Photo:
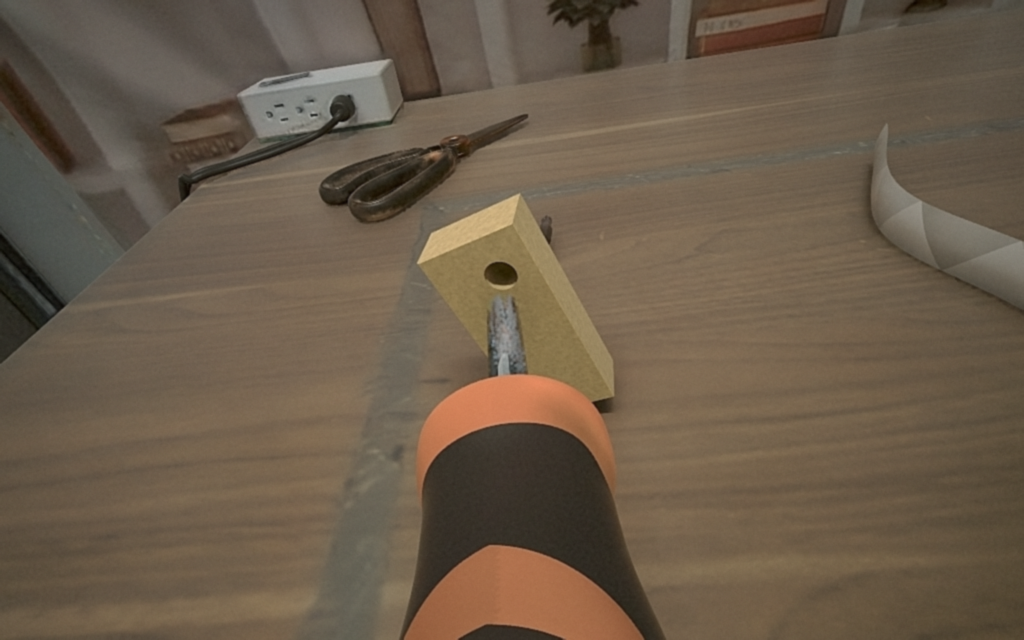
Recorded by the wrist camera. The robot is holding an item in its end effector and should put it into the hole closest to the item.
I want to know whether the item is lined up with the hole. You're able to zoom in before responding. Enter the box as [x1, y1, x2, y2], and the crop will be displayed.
[440, 220, 640, 420]
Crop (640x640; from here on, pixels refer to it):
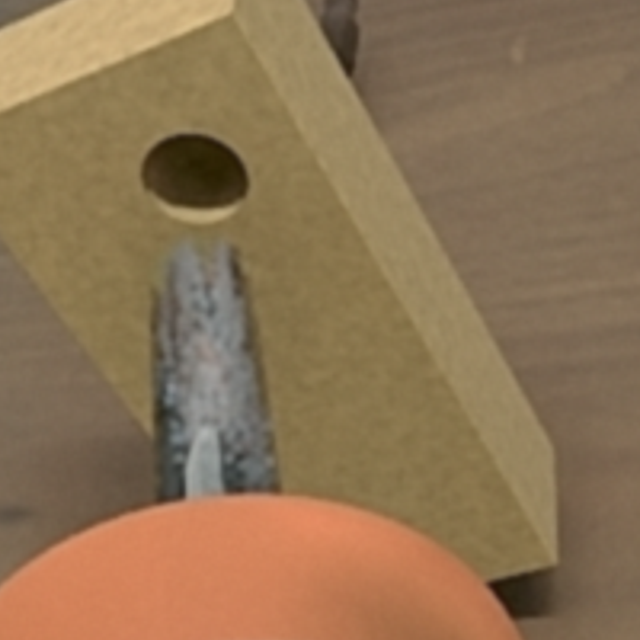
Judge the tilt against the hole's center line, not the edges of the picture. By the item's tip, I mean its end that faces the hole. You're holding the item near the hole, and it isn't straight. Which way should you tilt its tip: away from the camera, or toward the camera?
toward
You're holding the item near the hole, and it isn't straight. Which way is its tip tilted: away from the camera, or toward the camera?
away
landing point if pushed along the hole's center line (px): (228, 160)
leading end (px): (201, 280)
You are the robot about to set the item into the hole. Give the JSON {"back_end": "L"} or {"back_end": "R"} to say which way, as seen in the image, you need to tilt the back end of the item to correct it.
{"back_end": "L"}
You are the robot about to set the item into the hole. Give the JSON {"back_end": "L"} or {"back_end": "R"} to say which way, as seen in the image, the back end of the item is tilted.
{"back_end": "R"}
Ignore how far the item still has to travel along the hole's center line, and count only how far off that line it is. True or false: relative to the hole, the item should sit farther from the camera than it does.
True
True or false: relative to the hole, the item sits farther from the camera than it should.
False
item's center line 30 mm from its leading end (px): (219, 505)
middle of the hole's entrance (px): (194, 179)
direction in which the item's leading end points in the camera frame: [-0.05, -0.51, 0.86]
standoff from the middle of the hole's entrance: 17.2 mm
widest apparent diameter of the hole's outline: 109 px
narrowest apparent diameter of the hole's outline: 88 px
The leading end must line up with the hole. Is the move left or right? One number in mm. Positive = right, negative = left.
-2.5
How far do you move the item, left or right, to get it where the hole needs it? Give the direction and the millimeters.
2.5 mm left
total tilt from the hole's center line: 14°
